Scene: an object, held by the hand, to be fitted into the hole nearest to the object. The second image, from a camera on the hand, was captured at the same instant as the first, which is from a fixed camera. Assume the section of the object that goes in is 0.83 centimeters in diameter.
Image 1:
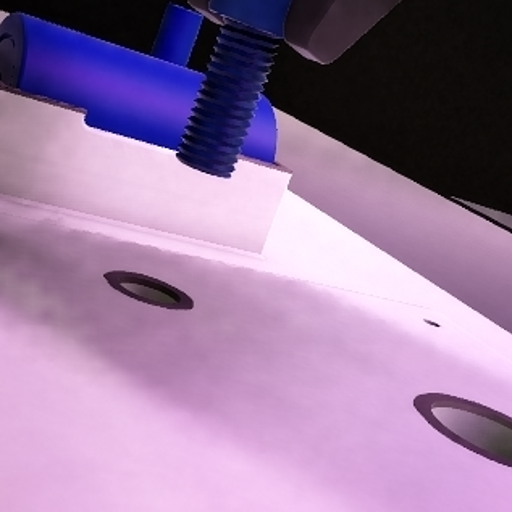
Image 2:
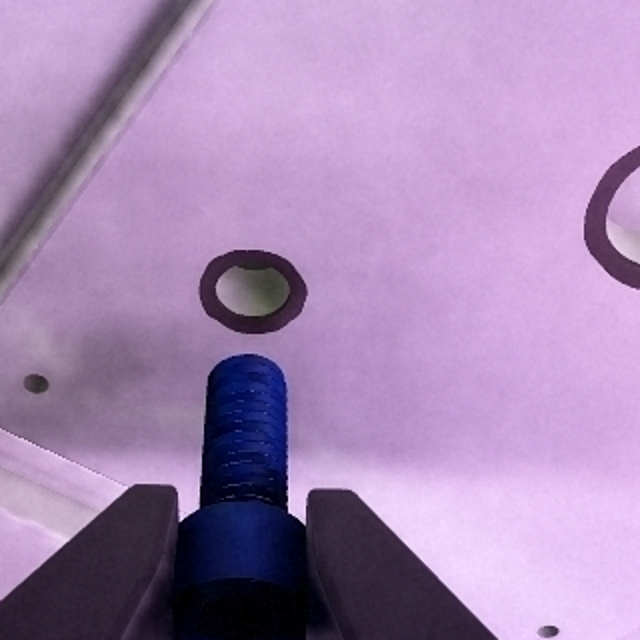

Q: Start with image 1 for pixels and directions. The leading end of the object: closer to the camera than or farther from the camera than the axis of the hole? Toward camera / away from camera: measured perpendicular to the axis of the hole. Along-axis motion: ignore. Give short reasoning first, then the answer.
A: Image 1: leading end at (203, 167), hole at (149, 289)
Image 2: leading end at (247, 382), hole at (252, 292)
Let g be the gap along the axis, d the offset away from image 1's camera, and s the offset to the right in image 1
s ≈ 1.2 mm
In image 1 it looks 17.9 mm out along the axis: 0.96 g + 0.27 d = 17.9
In image 2 it looks 9.3 mm out along the axis: 0.63 g - 0.67 d - 0.39 s = 9.3
Solving: g = 18.0 mm, d = 2.3 mm
Final answer: farther
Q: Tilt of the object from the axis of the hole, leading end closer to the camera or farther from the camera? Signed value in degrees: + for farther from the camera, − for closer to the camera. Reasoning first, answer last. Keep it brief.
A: If it were straight, the object would be seen about 82° from end-on
It's seen about 80° from end-on
Its back end leans 82 - 80 = 2° closer to the camera, so its leading end points farther from the camera
Final answer: 2
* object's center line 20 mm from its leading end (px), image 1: (253, 27)
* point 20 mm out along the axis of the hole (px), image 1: (199, 152)
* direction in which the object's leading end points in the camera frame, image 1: [-0.35, 0.92, 0.16]
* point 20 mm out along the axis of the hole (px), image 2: (247, 414)
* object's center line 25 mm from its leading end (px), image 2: (240, 590)
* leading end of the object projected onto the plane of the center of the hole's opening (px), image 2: (251, 275)
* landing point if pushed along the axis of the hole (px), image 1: (159, 288)
